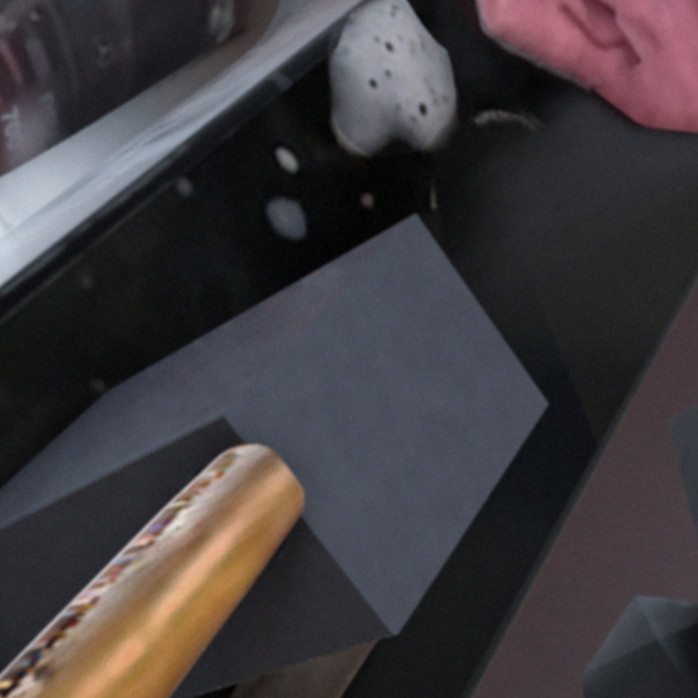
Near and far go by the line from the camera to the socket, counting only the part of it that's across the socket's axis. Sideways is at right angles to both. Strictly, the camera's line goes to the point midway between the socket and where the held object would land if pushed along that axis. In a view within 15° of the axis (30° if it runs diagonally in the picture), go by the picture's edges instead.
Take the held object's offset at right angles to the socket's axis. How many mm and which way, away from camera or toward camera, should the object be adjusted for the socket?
9.6 mm away from the camera.
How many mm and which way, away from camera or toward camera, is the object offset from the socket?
9.6 mm toward the camera.
